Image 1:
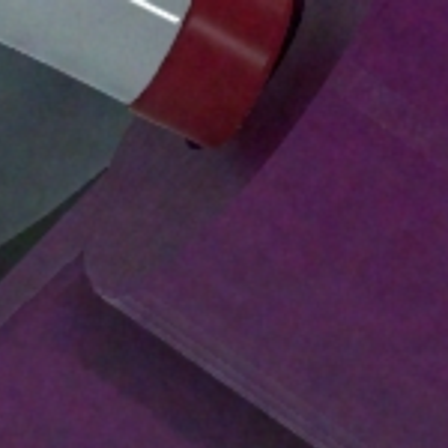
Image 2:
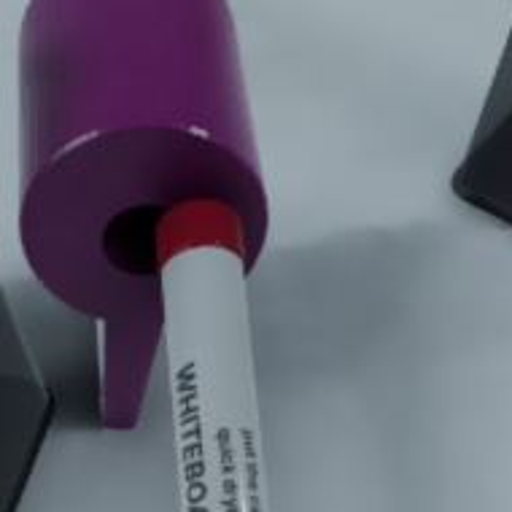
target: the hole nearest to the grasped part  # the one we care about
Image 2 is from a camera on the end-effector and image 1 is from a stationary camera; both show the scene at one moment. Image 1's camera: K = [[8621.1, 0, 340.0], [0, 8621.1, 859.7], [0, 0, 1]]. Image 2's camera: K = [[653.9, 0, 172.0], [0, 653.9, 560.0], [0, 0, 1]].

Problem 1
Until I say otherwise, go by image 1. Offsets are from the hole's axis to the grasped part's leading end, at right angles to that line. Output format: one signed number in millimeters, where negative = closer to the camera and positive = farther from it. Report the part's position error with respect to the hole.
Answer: -9.0
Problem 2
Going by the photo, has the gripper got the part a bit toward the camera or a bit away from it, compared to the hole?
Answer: A bit toward the camera, 9.0 mm.
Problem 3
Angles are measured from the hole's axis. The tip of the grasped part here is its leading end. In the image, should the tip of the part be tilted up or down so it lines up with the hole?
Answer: down
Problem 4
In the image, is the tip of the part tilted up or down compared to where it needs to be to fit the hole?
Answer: up
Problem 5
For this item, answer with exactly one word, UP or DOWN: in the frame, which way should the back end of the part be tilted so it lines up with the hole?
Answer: UP
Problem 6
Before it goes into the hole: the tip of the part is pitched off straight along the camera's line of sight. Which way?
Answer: Toward the lens
